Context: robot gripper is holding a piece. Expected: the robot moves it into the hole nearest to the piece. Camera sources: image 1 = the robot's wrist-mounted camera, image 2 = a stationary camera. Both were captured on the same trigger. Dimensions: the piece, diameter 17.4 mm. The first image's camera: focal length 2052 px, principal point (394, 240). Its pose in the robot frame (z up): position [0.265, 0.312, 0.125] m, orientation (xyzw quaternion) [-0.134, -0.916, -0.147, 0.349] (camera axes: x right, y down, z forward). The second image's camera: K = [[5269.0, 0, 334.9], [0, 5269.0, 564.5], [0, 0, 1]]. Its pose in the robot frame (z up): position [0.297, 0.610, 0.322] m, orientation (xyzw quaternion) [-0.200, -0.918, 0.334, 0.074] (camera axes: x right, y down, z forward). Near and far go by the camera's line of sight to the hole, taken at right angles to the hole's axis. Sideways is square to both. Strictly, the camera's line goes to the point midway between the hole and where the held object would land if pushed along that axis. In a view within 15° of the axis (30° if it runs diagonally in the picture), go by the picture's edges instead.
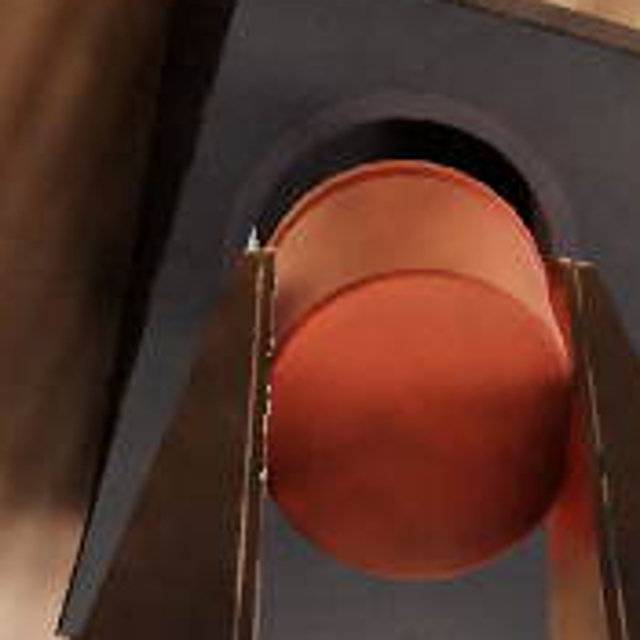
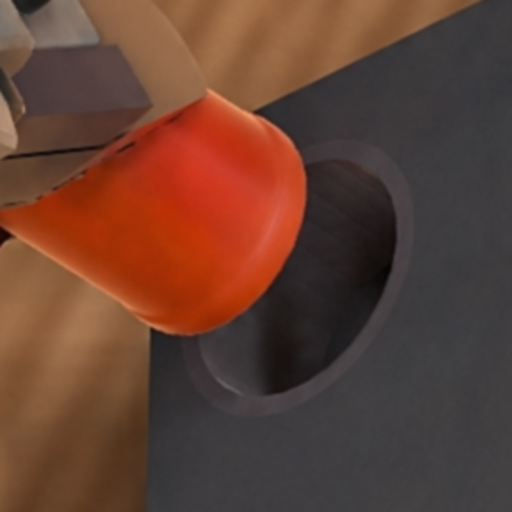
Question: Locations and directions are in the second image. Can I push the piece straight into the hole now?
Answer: Yes. It's lined up and straight, so slide it straight in.
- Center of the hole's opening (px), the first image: (401, 268)
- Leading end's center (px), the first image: (401, 299)
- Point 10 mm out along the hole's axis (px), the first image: (406, 307)
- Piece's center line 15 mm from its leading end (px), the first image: (411, 375)
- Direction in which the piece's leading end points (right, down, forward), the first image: [-0.03, -0.24, 0.97]
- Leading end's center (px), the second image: (218, 229)
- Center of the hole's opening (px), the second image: (295, 277)
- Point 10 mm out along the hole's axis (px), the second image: (208, 219)
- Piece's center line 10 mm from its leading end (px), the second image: (129, 173)
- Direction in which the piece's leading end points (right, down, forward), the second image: [0.63, 0.37, 0.68]
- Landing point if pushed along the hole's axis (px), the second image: (292, 278)
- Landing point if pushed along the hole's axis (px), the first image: (396, 267)
